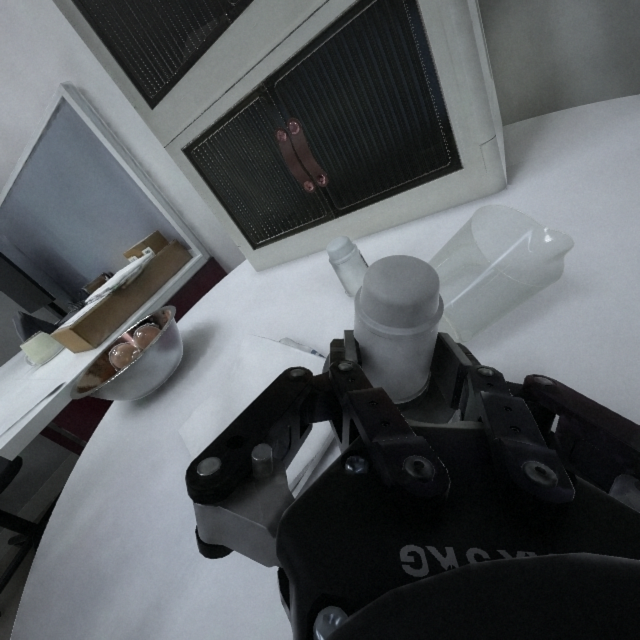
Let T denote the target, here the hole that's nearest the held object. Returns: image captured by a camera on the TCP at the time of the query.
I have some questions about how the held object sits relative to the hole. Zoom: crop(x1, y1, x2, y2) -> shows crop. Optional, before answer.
crop(300, 250, 530, 480)
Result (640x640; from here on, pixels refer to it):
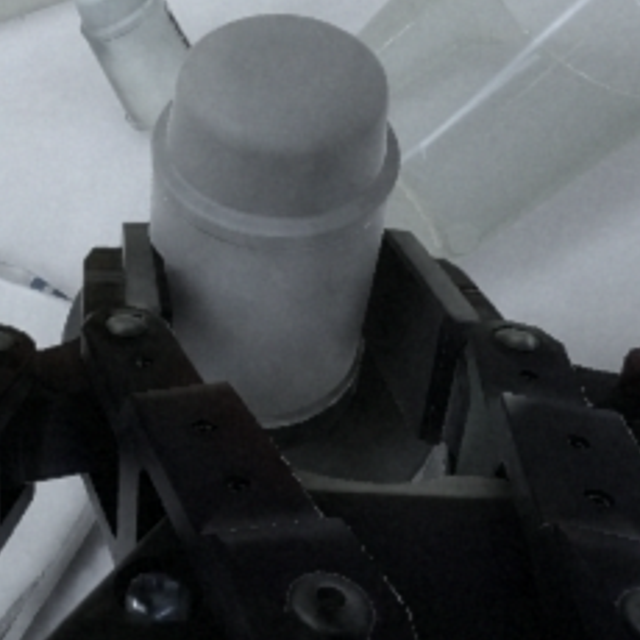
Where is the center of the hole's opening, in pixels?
(245, 350)
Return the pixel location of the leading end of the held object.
(247, 330)
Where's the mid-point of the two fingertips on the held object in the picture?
(253, 272)
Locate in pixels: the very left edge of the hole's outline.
(136, 342)
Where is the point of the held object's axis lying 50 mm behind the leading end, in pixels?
(273, 160)
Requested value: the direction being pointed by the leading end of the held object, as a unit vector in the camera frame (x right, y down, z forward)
[0.08, 0.66, 0.75]
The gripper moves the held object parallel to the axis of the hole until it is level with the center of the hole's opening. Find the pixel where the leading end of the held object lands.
(247, 345)
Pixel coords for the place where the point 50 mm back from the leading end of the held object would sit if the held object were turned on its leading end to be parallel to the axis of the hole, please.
(253, 165)
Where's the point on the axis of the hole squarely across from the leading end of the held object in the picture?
(245, 334)
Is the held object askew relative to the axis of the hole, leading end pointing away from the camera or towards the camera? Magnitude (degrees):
Towards, 1°
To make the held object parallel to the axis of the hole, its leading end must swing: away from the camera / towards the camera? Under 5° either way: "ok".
ok
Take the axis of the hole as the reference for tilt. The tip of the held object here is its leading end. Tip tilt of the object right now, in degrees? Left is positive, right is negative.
+3°
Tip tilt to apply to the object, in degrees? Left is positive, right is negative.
-3°
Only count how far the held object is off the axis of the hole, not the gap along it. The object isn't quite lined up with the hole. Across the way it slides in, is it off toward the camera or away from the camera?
away
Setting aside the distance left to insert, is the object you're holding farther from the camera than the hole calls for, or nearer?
Farther
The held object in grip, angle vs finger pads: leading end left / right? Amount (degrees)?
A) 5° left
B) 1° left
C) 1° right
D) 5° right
D
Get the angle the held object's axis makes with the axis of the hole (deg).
4°
